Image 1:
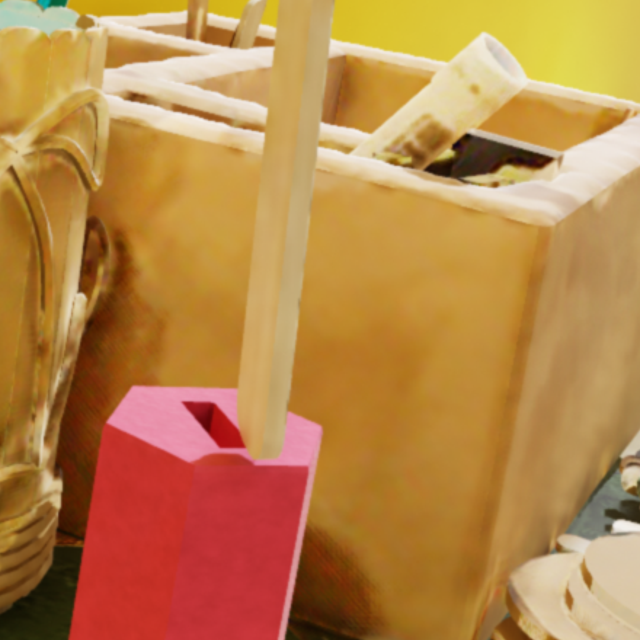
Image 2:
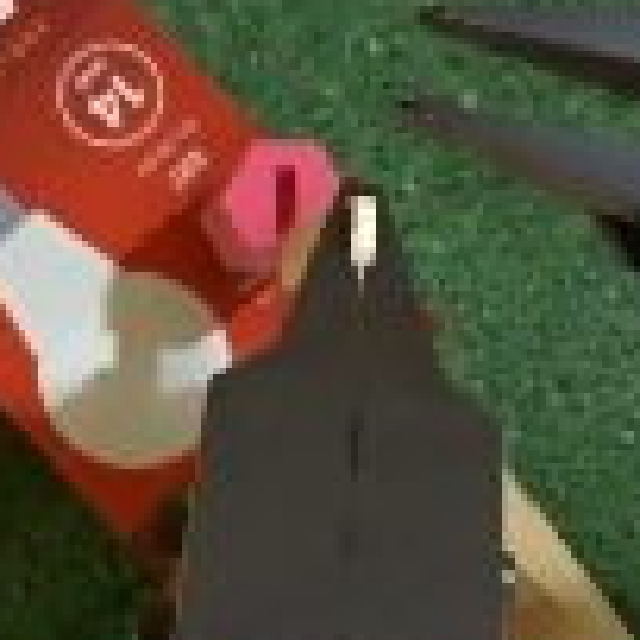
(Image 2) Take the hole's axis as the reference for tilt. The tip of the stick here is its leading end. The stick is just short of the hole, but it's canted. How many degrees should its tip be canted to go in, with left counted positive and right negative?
+5°
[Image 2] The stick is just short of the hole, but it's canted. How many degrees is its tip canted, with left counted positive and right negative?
-5°
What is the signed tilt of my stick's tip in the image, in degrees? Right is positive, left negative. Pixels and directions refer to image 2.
5°
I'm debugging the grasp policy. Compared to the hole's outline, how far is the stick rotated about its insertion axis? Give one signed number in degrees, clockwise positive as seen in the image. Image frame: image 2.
7°
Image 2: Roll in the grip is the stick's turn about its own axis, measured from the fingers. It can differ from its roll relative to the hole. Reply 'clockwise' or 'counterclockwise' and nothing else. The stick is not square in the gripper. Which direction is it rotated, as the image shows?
counterclockwise
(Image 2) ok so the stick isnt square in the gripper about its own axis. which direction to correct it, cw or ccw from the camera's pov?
cw
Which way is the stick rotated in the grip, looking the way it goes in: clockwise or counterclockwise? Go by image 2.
counterclockwise
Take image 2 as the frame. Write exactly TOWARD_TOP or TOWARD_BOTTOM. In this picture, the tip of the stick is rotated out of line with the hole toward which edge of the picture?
TOWARD_TOP
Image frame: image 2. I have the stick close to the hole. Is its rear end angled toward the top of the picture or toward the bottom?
Bottom
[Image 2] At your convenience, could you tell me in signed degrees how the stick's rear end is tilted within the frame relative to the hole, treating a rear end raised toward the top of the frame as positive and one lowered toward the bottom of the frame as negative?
-3°
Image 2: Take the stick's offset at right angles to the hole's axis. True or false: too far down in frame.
True
